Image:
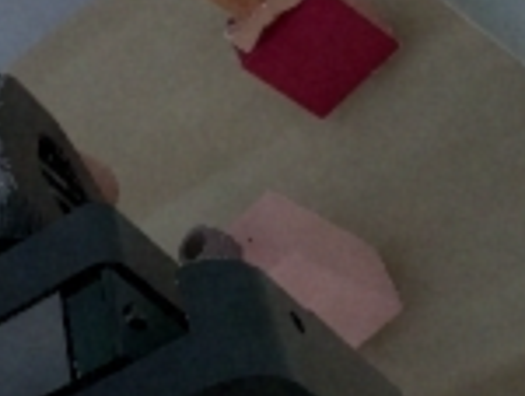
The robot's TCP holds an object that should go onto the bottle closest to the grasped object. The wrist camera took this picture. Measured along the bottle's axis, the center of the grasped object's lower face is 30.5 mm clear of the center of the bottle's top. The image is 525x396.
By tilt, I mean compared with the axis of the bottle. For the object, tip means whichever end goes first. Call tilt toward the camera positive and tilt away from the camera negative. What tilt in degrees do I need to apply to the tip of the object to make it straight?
+24°
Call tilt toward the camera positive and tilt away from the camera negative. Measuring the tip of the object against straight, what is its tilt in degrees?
-24°
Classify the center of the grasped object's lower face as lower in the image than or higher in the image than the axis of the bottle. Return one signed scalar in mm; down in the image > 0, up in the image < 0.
+2.0
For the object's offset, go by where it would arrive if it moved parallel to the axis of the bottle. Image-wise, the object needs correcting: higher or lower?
Higher
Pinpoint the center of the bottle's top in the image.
(194, 246)
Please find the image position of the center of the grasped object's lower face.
(80, 199)
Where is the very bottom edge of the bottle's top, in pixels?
(183, 267)
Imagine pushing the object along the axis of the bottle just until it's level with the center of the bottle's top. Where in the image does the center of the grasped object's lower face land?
(193, 256)
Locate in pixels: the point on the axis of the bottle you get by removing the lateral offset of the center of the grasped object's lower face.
(82, 188)
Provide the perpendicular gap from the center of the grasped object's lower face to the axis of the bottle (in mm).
2.4
